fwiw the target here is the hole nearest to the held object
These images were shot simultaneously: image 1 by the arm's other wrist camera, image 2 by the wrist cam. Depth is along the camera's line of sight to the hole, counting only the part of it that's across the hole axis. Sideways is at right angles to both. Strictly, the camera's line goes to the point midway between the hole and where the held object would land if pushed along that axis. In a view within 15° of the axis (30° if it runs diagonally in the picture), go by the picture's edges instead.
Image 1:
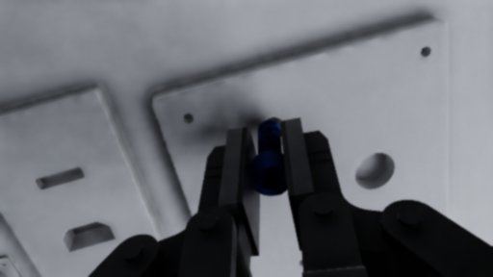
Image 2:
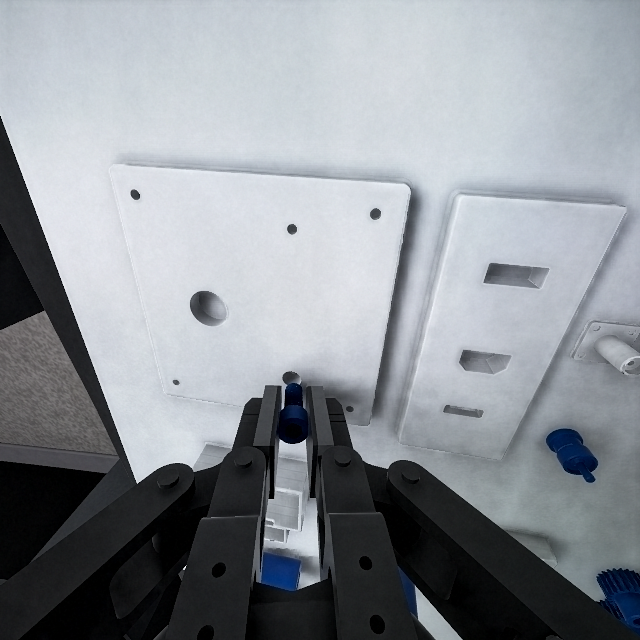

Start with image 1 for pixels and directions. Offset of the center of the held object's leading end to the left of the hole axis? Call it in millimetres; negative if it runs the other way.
1.4

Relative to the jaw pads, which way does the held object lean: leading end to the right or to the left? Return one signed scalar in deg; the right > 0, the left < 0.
0

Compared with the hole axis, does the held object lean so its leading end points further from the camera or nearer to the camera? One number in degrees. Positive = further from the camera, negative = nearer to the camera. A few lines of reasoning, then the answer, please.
Leading end at (268,129)
20 mm back along its center line: (270,164)
If it were straight, that would be at (282,154)
The difference has a component of 4.4 px further from the camera
At about 2.65 px/mm, that's 4.4 / 2.65 = 1.7 mm
Its rear end leans asin(1.7 / 20) = 5° that way, so its leading end points nearer to the camera
Answer: -5

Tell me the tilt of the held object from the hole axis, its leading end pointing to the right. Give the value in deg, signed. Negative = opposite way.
15

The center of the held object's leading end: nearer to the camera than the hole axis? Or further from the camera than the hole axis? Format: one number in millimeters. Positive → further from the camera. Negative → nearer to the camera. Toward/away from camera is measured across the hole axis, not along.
-2.9

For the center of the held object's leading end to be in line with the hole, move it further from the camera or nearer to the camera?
further

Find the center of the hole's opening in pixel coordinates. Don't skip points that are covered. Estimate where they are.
(273,128)

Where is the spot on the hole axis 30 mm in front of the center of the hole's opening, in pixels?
(295,168)

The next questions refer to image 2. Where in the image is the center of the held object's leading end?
(293,389)

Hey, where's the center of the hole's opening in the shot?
(291,379)

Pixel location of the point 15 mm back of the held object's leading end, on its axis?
(293,409)

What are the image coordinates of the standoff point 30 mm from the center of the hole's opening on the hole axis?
(273,428)

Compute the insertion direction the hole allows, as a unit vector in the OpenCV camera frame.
[0.16, -0.46, 0.88]

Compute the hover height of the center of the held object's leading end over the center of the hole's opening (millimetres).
4.2

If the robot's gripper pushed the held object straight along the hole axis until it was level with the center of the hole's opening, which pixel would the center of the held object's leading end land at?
(295,384)

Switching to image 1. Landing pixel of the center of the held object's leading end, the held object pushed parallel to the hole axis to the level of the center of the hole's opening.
(266,124)
